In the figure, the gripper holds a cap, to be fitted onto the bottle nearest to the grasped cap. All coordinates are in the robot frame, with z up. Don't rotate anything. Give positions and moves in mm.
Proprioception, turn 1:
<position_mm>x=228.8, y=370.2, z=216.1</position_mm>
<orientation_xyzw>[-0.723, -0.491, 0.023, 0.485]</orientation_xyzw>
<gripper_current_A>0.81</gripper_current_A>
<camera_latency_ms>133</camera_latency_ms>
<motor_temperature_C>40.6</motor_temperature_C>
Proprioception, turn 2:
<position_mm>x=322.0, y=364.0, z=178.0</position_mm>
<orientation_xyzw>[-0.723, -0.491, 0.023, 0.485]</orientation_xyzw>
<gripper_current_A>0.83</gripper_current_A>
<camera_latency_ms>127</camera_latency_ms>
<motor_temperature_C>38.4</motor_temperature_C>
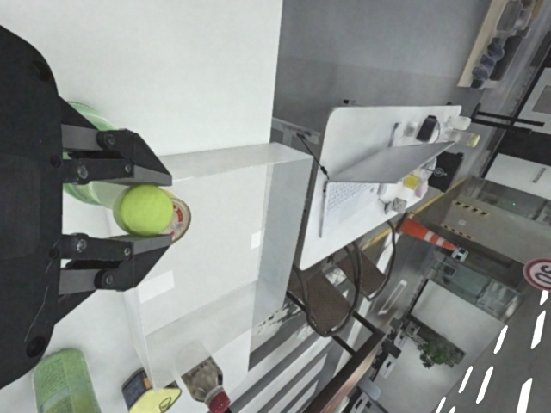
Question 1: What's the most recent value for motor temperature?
38.4 C

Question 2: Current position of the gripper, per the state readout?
x=322.0, y=364.0, z=178.0
